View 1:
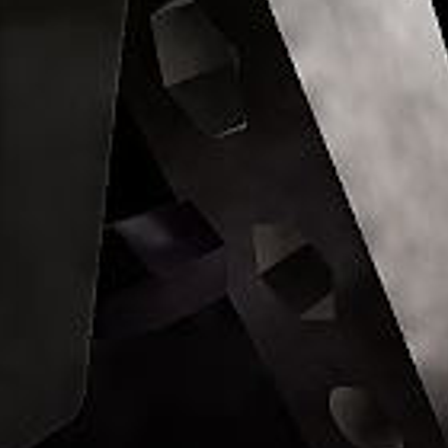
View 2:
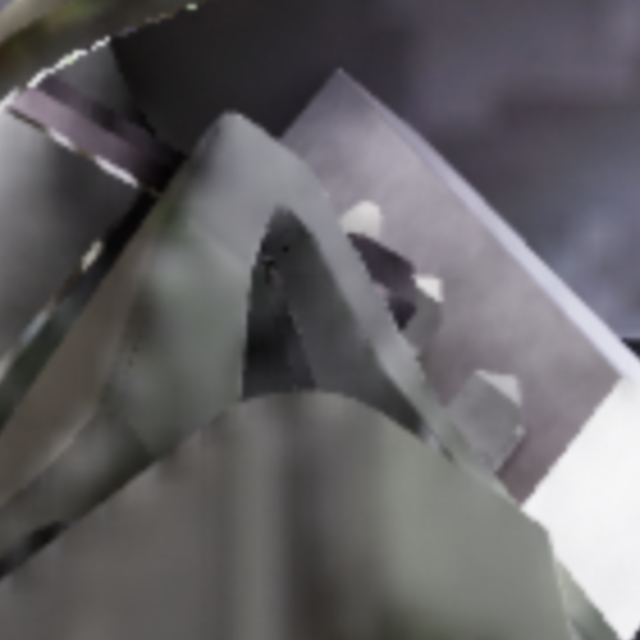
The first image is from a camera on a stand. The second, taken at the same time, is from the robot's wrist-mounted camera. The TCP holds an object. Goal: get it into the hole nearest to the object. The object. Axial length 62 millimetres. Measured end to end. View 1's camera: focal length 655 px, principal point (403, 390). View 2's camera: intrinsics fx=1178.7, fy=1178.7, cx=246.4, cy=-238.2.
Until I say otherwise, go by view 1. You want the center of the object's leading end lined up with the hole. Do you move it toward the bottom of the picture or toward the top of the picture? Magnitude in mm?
8.0 mm down

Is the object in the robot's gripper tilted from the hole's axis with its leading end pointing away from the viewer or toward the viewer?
away

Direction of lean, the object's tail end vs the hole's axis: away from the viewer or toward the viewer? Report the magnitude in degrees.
6° toward
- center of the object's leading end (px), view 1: (192, 250)
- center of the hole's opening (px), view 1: (293, 272)
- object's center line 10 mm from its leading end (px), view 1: (112, 285)
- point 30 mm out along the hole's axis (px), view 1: (73, 426)
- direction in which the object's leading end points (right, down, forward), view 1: [0.56, -0.49, 0.67]
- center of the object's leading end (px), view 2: (386, 303)
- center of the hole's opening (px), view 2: (406, 320)
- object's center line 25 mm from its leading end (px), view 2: (241, 218)
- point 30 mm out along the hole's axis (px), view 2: (247, 197)
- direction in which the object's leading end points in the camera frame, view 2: [0.74, 0.57, 0.35]
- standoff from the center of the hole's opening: 9.5 mm
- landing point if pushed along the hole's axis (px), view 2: (437, 342)
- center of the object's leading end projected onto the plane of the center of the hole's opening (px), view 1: (255, 212)
